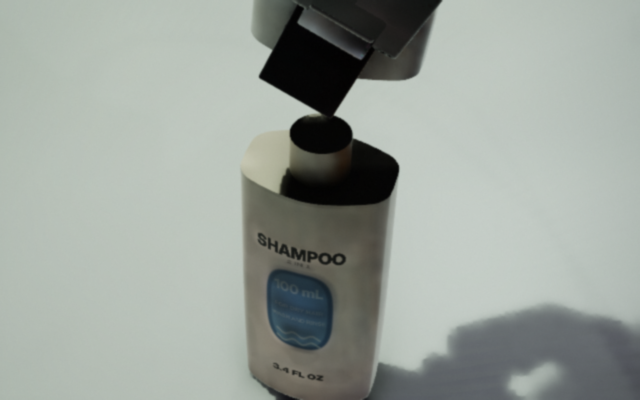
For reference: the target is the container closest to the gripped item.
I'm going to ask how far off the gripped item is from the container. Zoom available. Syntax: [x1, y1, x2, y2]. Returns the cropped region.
[180, 0, 480, 300]
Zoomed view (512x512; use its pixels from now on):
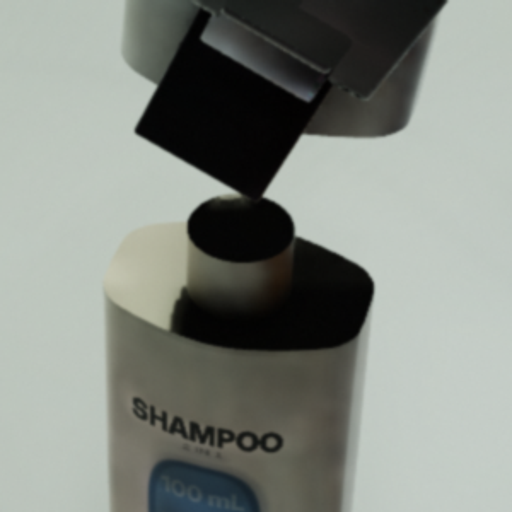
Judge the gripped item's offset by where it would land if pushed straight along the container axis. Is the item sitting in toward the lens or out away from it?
in
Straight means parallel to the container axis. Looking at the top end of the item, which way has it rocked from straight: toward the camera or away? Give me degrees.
Toward the camera, 2.0°
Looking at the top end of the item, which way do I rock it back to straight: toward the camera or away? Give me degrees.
Away from the camera, 2.0°
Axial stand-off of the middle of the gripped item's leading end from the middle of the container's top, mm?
35.3 mm
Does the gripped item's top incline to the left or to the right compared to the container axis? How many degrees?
right, 5.8°
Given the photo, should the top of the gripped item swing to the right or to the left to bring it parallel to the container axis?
left
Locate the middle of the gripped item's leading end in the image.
[272, 63]
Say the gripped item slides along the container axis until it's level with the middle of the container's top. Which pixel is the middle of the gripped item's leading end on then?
[265, 240]
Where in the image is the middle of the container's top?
[240, 227]
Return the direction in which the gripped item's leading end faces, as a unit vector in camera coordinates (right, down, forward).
[-0.12, 0.69, 0.71]
